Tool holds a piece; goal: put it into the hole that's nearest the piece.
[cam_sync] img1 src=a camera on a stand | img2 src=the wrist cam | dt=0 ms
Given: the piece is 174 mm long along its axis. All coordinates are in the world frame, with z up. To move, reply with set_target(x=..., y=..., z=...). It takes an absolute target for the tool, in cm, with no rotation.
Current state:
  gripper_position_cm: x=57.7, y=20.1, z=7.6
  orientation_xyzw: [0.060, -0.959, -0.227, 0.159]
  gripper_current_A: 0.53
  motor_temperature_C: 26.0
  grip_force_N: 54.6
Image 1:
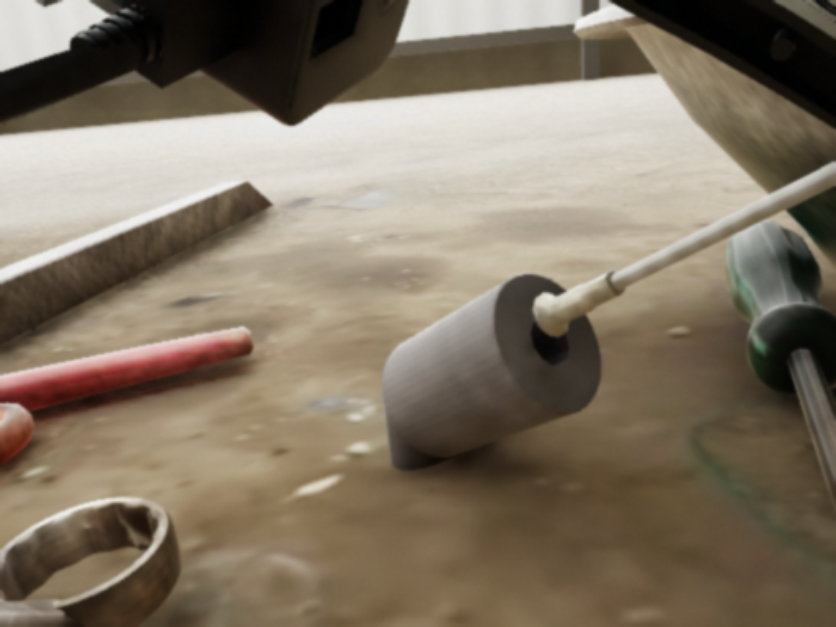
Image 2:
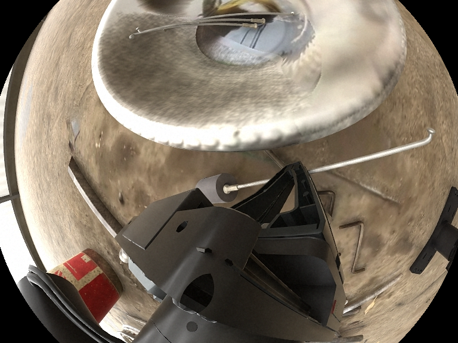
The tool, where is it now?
x=57.7, y=20.1, z=7.6
